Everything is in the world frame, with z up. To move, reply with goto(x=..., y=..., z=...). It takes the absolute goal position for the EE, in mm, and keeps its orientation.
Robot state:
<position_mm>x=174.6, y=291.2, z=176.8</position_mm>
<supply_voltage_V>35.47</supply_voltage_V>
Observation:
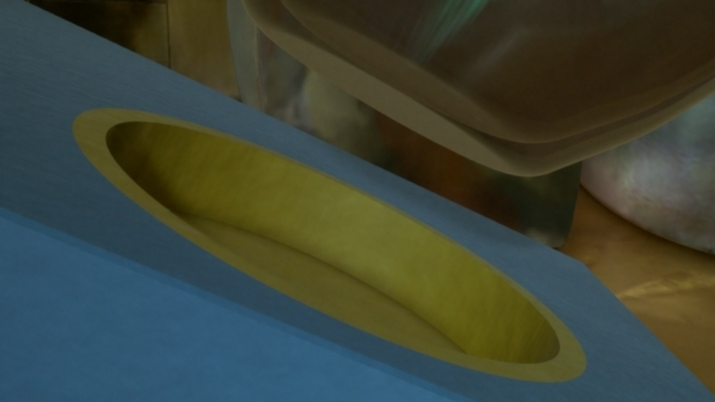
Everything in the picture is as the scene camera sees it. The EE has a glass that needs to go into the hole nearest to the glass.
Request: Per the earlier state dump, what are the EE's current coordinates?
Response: x=174.6, y=291.2, z=176.8

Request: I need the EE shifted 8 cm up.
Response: goto(x=174.6, y=291.2, z=256.8)

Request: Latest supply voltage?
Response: 35.47 V
